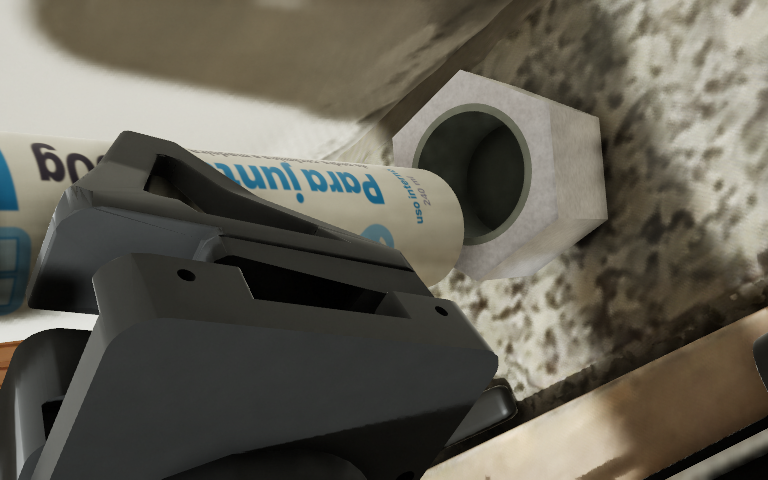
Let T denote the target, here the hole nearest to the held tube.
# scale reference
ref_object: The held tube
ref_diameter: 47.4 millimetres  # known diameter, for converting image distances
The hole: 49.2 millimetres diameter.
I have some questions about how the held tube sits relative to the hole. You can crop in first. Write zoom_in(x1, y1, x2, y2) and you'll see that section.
zoom_in(240, 60, 610, 430)
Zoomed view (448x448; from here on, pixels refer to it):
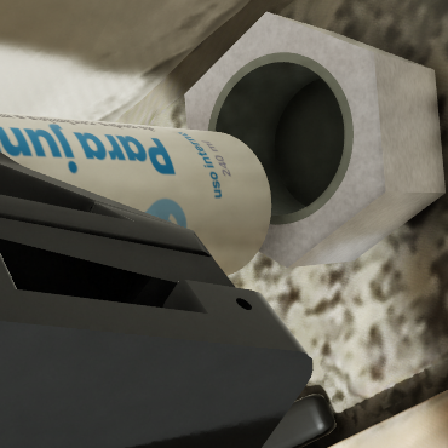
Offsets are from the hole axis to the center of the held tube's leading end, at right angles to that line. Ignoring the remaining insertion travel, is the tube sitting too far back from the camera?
Yes.
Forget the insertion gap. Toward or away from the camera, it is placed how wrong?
Too far away from the camera
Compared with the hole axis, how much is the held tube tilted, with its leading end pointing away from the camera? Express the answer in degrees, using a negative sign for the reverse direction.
0
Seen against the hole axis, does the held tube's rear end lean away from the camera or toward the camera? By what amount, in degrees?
0°
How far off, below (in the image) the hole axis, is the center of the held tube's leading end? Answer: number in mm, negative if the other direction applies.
22
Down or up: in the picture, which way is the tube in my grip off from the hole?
down
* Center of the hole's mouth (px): (275, 138)
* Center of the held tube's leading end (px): (209, 204)
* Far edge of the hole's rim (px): (214, 137)
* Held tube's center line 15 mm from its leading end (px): (180, 205)
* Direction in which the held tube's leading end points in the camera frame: [0.63, -0.02, 0.78]
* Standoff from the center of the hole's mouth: 12 mm
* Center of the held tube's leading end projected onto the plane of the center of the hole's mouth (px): (231, 204)
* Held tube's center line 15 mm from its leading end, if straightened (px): (180, 205)
